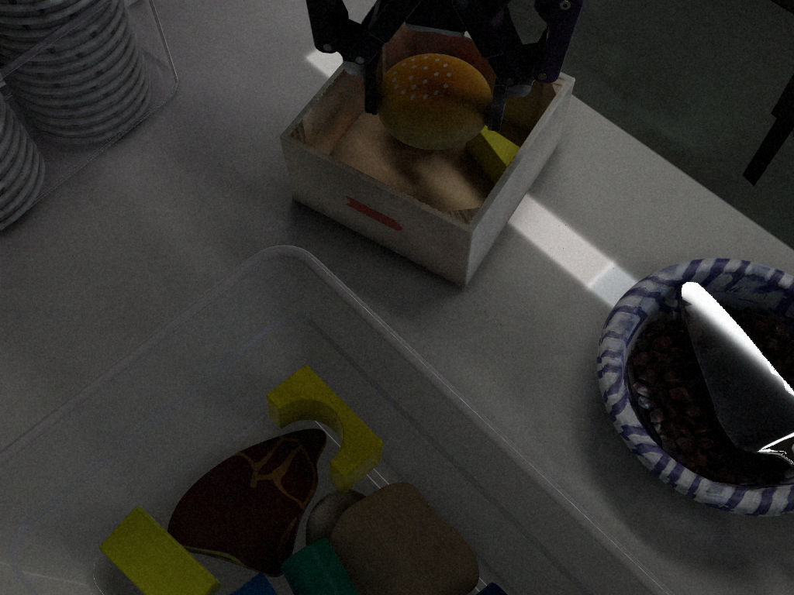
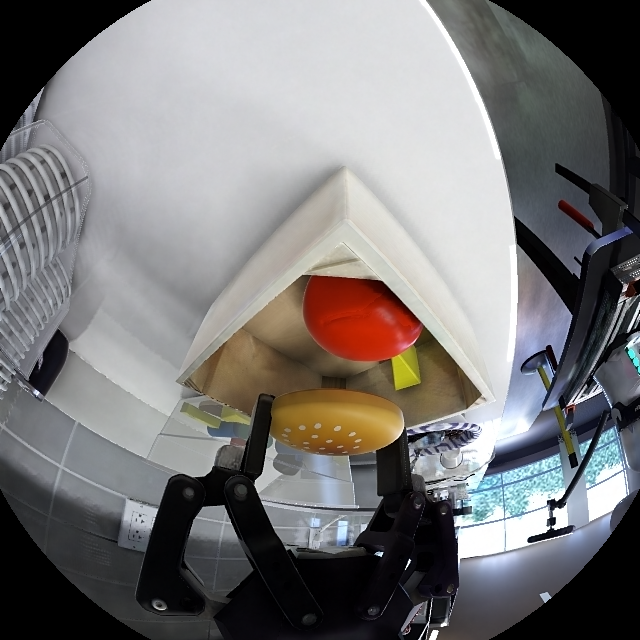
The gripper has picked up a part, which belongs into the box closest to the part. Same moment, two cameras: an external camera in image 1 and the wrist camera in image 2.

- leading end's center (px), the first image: x=433, y=106
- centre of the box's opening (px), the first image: x=429, y=107
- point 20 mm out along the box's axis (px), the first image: x=430, y=84
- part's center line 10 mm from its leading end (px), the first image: x=434, y=94
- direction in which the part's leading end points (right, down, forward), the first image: [0.00, 0.49, 0.87]
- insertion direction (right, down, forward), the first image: [0.01, 0.47, 0.88]
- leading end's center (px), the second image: x=334, y=417
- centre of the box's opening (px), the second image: x=333, y=402
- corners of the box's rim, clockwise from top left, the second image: x=181, y=382, x=342, y=241, x=487, y=401, x=330, y=444
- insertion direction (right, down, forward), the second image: [0.09, -0.73, 0.67]
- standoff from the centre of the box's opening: 6.1 mm
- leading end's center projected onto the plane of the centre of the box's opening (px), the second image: x=335, y=406
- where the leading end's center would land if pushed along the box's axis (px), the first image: x=433, y=113
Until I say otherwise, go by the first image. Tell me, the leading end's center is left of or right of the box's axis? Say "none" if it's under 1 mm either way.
right
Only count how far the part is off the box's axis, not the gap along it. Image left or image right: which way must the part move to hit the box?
Image left
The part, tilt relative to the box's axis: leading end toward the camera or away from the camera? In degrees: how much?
toward, 1.2°
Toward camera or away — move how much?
4.6 mm away from the camera.
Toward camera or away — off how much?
4.6 mm toward the camera.
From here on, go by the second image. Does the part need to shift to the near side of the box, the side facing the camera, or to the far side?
near
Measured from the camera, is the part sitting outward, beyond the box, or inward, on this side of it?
Outward
